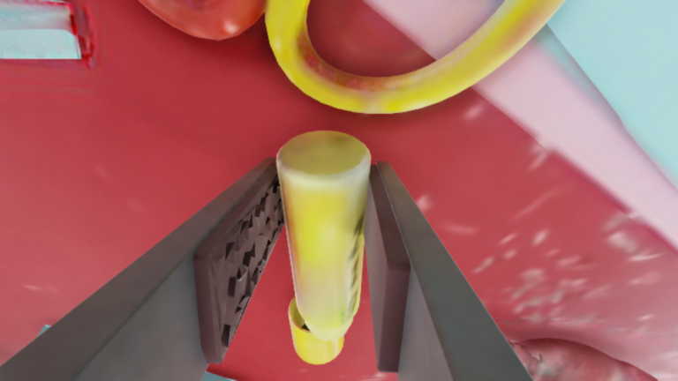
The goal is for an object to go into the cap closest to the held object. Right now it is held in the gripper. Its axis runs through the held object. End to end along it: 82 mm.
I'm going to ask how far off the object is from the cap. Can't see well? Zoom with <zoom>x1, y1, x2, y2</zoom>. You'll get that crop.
<zoom>220, 101, 500, 381</zoom>
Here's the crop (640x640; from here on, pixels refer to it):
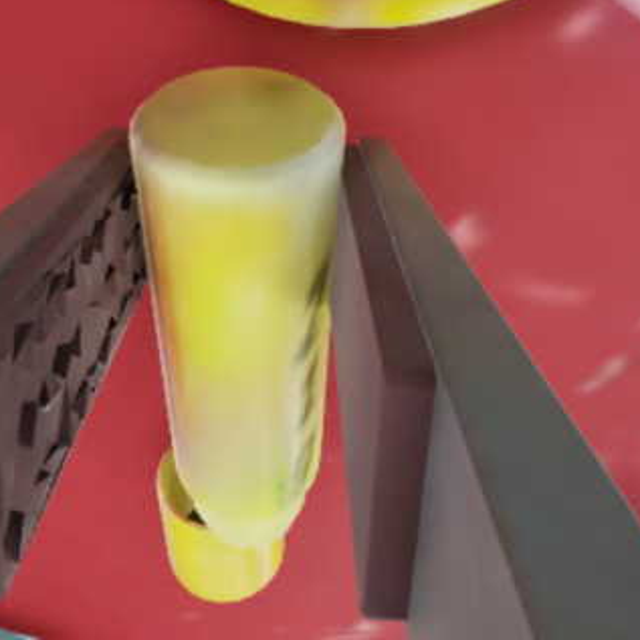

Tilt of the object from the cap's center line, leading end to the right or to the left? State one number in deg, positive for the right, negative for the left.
-0.4

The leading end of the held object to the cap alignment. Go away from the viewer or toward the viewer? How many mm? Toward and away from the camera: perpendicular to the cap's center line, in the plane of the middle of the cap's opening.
Away, 7.4 mm

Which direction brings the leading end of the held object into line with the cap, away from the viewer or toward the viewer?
Away

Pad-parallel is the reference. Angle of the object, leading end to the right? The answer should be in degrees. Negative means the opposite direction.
1.0

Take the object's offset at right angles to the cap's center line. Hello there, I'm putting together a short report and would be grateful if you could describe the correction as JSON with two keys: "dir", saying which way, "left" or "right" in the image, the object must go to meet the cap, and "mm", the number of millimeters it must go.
{"dir": "left", "mm": 5.0}

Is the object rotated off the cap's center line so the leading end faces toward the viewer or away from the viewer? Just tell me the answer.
Away

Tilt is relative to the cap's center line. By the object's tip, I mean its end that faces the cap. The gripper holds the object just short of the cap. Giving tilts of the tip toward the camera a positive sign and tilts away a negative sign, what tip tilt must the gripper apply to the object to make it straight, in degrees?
+3.2°

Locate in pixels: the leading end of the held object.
(249, 502)

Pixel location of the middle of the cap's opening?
(220, 473)

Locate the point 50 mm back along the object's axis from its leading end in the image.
(243, 313)

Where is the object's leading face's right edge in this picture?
(296, 497)

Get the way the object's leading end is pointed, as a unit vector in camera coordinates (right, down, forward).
[0.00, 0.78, 0.62]

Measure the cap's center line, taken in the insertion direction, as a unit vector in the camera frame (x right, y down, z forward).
[0.01, 0.81, 0.58]

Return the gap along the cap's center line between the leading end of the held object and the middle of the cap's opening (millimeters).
1.3 mm

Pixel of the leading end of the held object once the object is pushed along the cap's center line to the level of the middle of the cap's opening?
(249, 506)

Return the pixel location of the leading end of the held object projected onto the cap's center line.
(220, 469)
